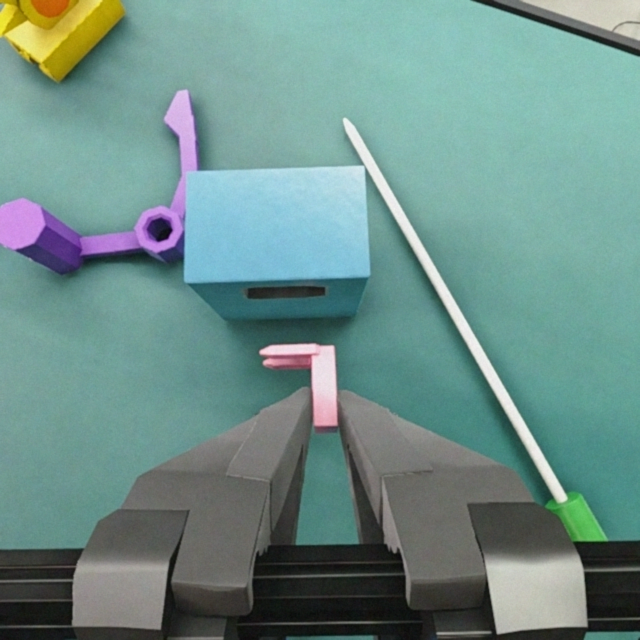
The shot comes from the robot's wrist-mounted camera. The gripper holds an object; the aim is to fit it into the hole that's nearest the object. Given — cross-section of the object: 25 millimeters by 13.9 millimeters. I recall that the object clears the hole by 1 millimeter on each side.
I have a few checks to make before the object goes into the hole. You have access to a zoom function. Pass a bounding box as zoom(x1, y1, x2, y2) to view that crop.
zoom(220, 260, 390, 430)
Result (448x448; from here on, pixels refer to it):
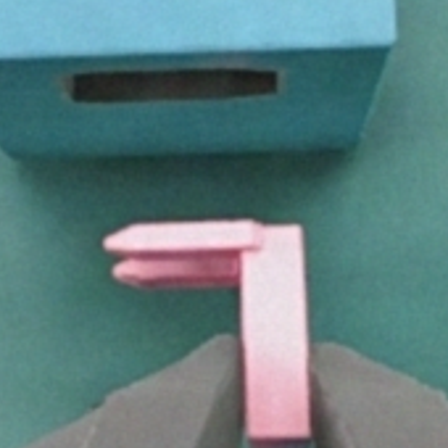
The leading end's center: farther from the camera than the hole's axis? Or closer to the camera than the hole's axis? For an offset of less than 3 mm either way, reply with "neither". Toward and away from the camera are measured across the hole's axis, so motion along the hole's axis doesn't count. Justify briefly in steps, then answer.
Leading end at (205, 244), hole at (171, 86)
Gap along the axis ≈ 19.2 mm
Pushed straight in, it lands at (201, 102)
Its miss has a component of 17.3 px farther from the camera
Scale that way ≈ 1.86 px/mm
Offset = 17.3 / 1.86 = 9.3 mm
Answer: farther
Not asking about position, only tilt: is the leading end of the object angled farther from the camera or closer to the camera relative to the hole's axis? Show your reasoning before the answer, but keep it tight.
If it were straight, the object would be seen about 83° from end-on
It's seen about 67° from end-on
Its rear end leans 83 - 67 = 16° closer to the camera, so its leading end points farther from the camera
Answer: farther
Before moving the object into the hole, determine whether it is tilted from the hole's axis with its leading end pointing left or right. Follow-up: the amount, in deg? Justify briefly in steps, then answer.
Leading end at (205, 244)
10 mm back along its center line: (206, 315)
If it were straight, that would be at (207, 320)
The difference has a component of 0.8 px left
At about 7.72 px/mm, that's 0.8 / 7.72 = 0.1 mm
Its rear end leans asin(0.1 / 10) = 1° that way, so its leading end points right
Answer: right, 1°
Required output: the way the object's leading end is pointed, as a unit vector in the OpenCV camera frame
[-0.04, -0.89, 0.45]
